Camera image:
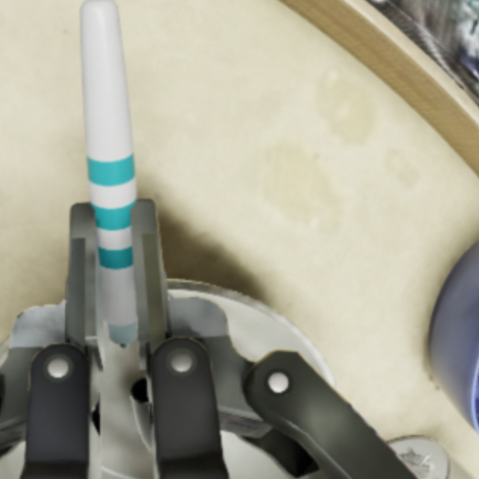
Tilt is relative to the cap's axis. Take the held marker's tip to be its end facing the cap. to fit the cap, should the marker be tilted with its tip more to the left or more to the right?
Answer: right

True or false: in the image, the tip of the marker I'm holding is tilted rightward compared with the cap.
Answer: False

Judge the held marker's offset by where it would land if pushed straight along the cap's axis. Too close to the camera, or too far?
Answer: Too close.

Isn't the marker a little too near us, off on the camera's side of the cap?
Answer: Yes

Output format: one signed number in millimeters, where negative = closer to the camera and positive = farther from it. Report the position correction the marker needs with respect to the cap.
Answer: 2.4

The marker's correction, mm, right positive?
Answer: 4.7 mm

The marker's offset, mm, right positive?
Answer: -4.7 mm
